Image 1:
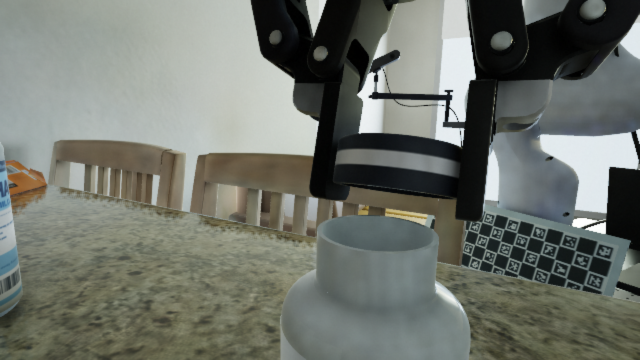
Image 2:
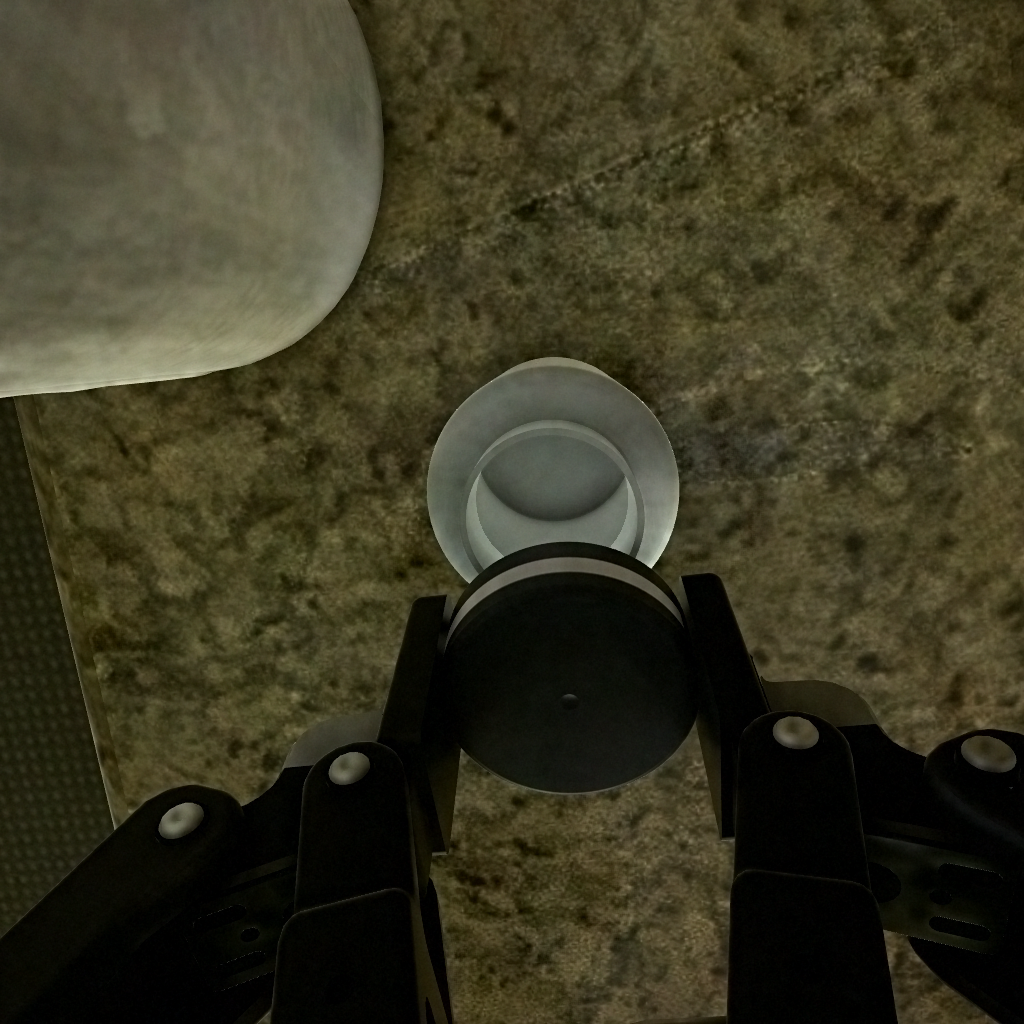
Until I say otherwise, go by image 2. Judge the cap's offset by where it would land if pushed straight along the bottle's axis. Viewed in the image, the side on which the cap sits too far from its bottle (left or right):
Right
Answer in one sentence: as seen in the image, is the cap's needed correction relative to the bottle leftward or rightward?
Its needed correction is leftward.
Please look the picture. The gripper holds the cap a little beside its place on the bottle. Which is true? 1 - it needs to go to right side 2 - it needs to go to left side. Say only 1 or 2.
2
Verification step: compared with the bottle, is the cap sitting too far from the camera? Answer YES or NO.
YES
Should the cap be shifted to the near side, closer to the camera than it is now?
Yes
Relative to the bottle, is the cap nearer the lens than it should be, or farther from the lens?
Farther
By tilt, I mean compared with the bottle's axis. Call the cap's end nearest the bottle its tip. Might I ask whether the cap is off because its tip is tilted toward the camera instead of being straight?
Yes
